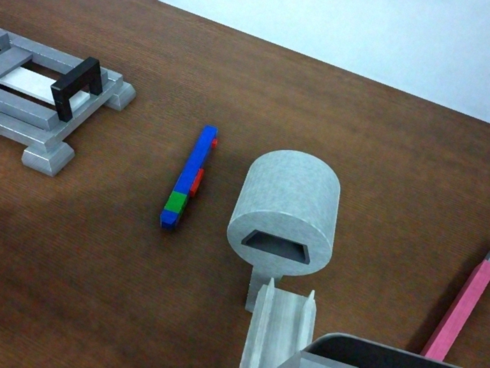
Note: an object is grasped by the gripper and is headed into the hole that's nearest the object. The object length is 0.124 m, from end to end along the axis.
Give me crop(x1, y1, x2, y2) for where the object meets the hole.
crop(190, 168, 390, 368)
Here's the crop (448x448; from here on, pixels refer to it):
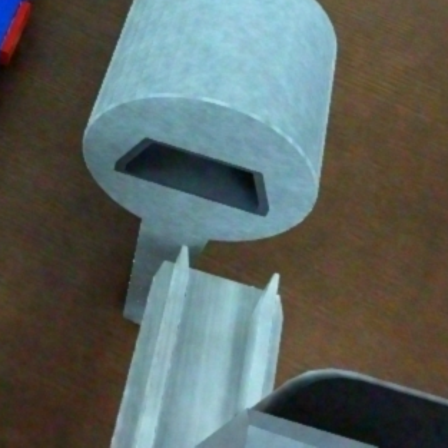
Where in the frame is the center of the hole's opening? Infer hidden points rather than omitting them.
[196, 175]
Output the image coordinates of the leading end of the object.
[225, 270]
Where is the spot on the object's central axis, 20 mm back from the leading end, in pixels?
[208, 356]
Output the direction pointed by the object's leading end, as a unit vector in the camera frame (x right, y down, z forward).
[0.25, -0.71, 0.66]
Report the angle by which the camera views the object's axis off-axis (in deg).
62
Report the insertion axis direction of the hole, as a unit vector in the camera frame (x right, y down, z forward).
[0.26, -0.70, 0.66]
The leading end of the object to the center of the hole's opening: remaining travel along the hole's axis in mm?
17.4 mm
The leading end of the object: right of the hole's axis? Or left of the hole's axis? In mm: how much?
11.2 mm right
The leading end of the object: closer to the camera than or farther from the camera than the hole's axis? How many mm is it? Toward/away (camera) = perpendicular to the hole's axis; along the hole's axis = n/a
8.5 mm farther
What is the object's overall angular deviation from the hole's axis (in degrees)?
1
